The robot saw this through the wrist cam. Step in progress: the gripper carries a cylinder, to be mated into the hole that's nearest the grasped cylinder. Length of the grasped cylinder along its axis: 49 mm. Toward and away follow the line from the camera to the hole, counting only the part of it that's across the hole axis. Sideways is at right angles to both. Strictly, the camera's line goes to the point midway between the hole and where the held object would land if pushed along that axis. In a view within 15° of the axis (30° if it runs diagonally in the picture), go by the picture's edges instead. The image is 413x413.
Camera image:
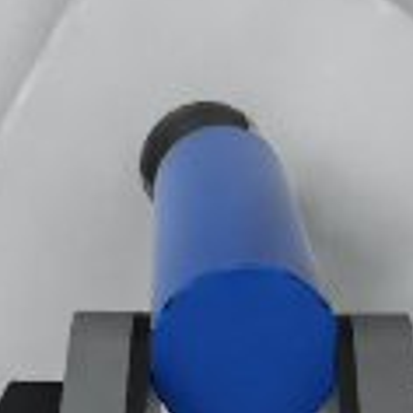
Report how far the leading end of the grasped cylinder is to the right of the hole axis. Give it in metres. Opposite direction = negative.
+0.0001
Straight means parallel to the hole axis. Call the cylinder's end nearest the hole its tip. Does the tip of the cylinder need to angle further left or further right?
Further left
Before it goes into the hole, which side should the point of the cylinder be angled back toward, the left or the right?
It should be angled back toward the left.
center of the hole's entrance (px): [205, 165]
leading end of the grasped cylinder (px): [220, 188]
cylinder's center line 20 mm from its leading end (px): [228, 241]
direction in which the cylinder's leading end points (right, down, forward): [-0.07, -0.25, 0.96]
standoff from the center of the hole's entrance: 0.0121 m
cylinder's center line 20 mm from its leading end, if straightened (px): [249, 235]
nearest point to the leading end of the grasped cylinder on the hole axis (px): [219, 188]
